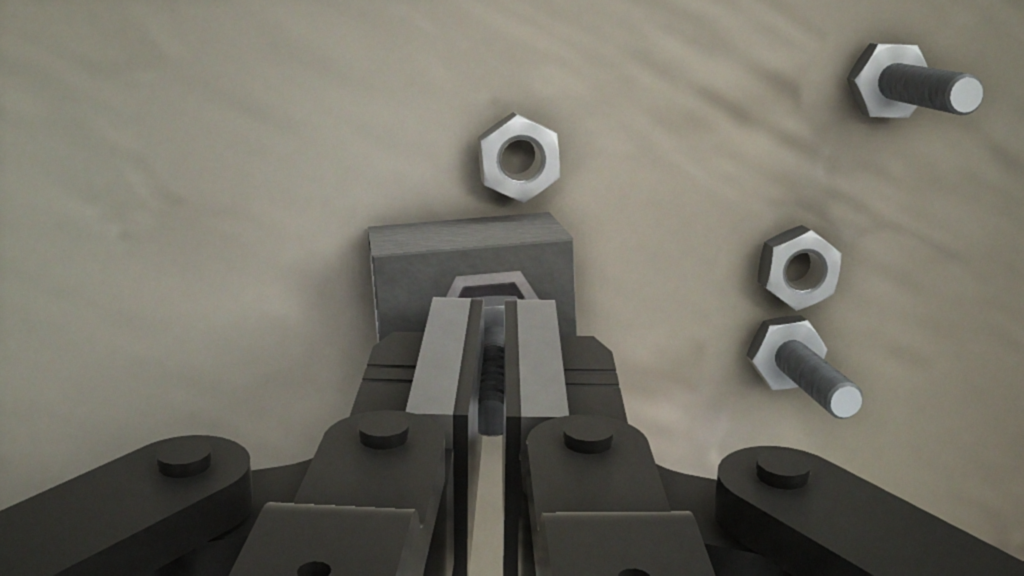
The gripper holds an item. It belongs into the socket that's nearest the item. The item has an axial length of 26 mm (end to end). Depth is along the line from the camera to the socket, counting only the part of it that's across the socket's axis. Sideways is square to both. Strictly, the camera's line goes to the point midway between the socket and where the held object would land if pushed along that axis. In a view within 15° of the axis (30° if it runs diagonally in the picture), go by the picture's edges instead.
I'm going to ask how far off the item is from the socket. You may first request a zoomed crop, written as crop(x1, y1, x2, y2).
crop(400, 200, 640, 440)
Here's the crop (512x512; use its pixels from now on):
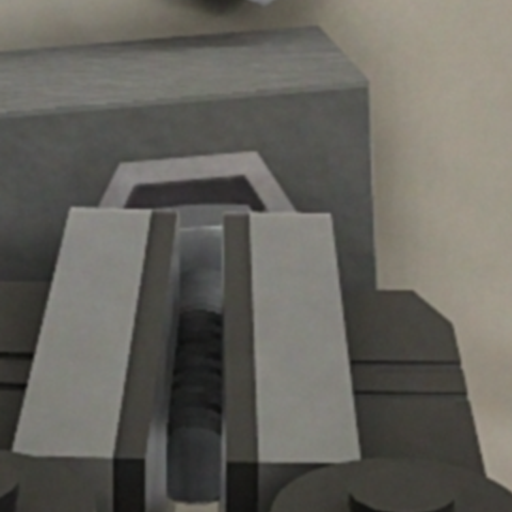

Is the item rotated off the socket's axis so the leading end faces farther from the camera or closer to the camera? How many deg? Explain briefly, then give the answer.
Leading end at (203, 282)
20 mm back along its center line: (197, 415)
If it were straight, that would be at (247, 378)
The difference has a component of 14.7 px farther from the camera
At about 15.36 px/mm, that's 14.7 / 15.36 = 1.0 mm
Its back end leans asin(1.0 / 20) = 3° that way, so its leading end points closer to the camera
Answer: Closer, 3°

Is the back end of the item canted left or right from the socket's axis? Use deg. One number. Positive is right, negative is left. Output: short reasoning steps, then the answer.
Leading end at (203, 282)
20 mm back along its center line: (197, 415)
If it were straight, that would be at (247, 378)
The difference has a component of 61.0 px left
At about 16.44 px/mm, that's 61.0 / 16.44 = 3.7 mm
Its back end leans asin(3.7 / 20) = 11° that way, so its leading end points right
Answer: -11

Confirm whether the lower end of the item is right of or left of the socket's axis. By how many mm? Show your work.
Leading end at (203, 282), socket at (195, 273)
Gap along the axis ≈ 2.3 mm
Pushed straight in, it lands at (198, 273)
Its miss has a component of 3.5 px right
Scale that way ≈ 14.45 px/mm
Offset = 3.5 / 14.45 = 0.2 mm
Answer: Right, 0.2 mm

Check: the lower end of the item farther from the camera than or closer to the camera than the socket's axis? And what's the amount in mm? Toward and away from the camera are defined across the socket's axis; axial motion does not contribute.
Farther, 0.1 mm
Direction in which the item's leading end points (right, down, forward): [0.01, -0.37, 0.93]
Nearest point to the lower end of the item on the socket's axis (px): (199, 282)
